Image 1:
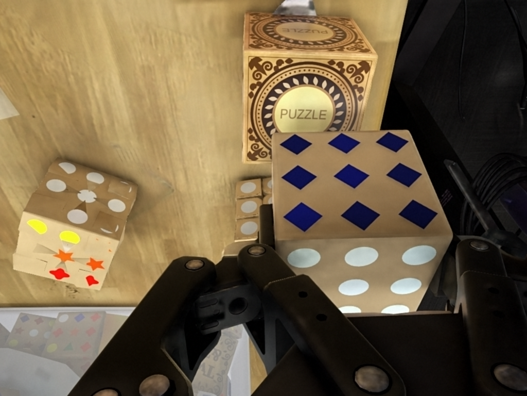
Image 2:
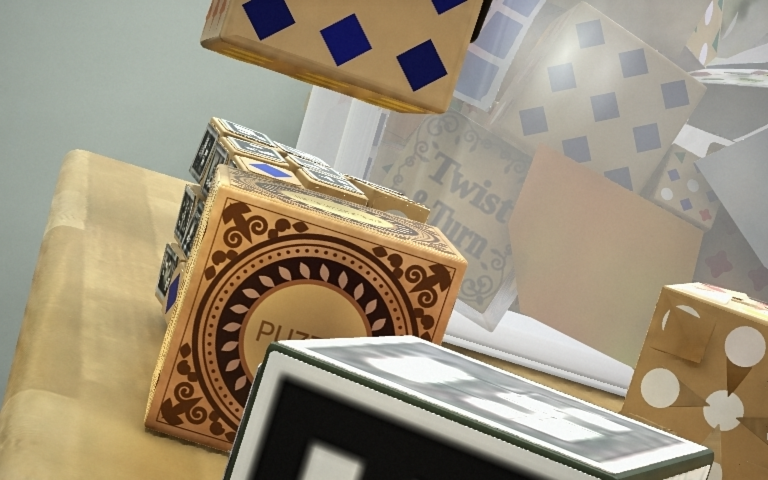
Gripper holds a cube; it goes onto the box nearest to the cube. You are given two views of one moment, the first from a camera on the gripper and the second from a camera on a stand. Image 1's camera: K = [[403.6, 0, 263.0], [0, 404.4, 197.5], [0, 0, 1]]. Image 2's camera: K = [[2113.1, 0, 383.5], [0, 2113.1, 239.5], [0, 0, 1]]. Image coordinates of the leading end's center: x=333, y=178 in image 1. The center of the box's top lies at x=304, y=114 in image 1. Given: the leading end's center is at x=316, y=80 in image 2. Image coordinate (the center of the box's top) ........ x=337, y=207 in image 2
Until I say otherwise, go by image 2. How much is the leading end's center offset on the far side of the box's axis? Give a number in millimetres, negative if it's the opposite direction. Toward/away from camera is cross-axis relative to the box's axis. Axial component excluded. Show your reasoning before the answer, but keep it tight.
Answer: Image 2: leading end at x=316, y=80, box at x=337, y=207
Image 1: leading end at x=333, y=178, box at x=304, y=114
Let g be the gap along the axis, d the offset away from image 2's camera, and s the offset to the right in image 2
s ≈ -13.7 mm
In image 2 it looks 27.5 mm out along the axis: 1.0 g + 0.09 d = 27.5
In image 1 it looks 30.6 mm out along the axis: 0.51 g + 0.81 d - 0.31 s = 30.6
Solving: g = 26.0 mm, d = 16.1 mm
Final answer: 16.1
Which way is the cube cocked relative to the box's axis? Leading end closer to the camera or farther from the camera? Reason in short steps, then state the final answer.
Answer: If it were straight, the cube would be seen about 88° from end-on
It's seen about 93° from end-on
Its back end leans 93 - 88 = 5° farther from the camera, so its leading end points closer to the camera
Final answer: closer
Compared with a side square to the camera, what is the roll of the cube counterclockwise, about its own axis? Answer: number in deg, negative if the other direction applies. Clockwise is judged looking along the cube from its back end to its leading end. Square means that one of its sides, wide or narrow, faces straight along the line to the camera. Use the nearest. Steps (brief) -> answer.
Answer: Across its leading end, its midline runs from x=206, y=44 to x=424, y=116
Square to the camera, that would run from x=205, y=45 to x=426, y=116
So it's rolled about 8° counterclockwise
Final answer: 8
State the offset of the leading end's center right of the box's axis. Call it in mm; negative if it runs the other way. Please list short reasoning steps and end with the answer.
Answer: Leading end at x=316, y=80, box at x=337, y=207
Gap along the axis ≈ 26.2 mm
Pushed straight on, it lands at x=283, y=184
Its miss has a component of 57.6 px left
Scale that way ≈ 4.2 px/mm
Offset = 57.6 / 4.2 = 13.7 mm
Final answer: -13.7
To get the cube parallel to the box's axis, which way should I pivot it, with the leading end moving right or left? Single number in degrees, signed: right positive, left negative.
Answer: 0
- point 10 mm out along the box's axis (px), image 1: x=306, y=126
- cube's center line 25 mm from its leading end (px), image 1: x=341, y=221
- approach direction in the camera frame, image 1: [-0.03, -0.66, 0.75]
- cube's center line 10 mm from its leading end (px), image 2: x=329, y=41
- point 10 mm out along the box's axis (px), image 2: x=349, y=166
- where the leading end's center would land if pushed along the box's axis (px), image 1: x=324, y=146
